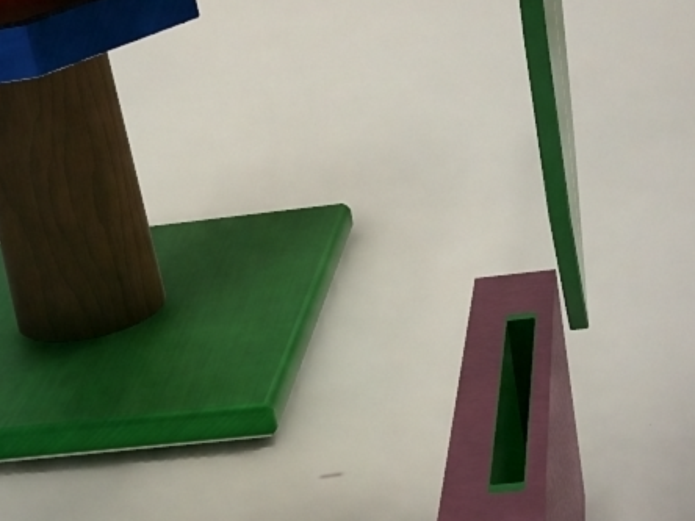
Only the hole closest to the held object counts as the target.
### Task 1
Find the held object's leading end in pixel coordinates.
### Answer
[579, 329]
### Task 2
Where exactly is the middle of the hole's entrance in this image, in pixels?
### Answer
[514, 393]
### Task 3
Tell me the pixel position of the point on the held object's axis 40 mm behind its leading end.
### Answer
[551, 74]
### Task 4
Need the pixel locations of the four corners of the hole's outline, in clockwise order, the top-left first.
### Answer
[506, 320], [535, 317], [524, 482], [489, 485]
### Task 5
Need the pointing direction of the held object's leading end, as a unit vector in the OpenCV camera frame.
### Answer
[0.14, 0.94, 0.30]
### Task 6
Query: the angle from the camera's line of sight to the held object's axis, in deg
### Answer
72 degrees
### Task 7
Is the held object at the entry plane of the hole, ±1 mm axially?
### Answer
Yes
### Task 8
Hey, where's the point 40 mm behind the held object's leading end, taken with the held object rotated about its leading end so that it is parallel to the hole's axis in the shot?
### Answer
[548, 79]
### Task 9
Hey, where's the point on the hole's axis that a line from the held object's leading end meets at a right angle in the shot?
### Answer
[514, 391]
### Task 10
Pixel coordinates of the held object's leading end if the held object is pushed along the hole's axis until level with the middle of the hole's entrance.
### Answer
[579, 331]
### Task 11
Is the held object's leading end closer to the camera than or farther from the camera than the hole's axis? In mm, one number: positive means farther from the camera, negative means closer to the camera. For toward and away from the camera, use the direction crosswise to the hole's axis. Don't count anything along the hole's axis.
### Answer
+20.4
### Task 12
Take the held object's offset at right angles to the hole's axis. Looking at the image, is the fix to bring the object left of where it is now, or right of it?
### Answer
The fix is to bring it left.
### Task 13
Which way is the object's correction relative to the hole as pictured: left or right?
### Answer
Left
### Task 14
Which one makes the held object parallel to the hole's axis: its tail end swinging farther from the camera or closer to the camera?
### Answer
Closer
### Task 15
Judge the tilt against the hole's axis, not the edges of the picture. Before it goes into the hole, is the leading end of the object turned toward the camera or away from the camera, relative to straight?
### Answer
toward
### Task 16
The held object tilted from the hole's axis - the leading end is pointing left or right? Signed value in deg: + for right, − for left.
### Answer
-1
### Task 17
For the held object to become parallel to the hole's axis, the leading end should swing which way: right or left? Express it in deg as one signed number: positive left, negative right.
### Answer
-1
